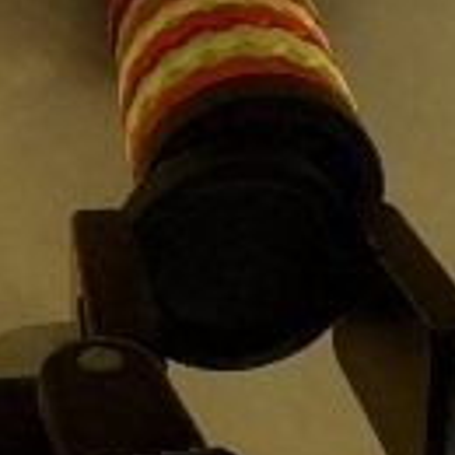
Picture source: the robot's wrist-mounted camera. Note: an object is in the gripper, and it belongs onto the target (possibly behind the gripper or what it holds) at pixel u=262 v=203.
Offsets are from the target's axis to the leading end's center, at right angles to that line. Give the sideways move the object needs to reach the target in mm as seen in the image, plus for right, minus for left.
+5.6 mm
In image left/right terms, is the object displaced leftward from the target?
Yes
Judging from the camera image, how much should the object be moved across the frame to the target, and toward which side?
5.6 mm toward the right
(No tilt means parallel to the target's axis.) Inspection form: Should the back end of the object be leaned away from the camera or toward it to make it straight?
The back end should be leaned 3° away from the camera.
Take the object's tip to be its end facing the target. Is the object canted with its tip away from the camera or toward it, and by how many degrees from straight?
Tip away from the camera, 3°
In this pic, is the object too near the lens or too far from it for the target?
Too far
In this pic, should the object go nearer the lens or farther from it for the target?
Nearer
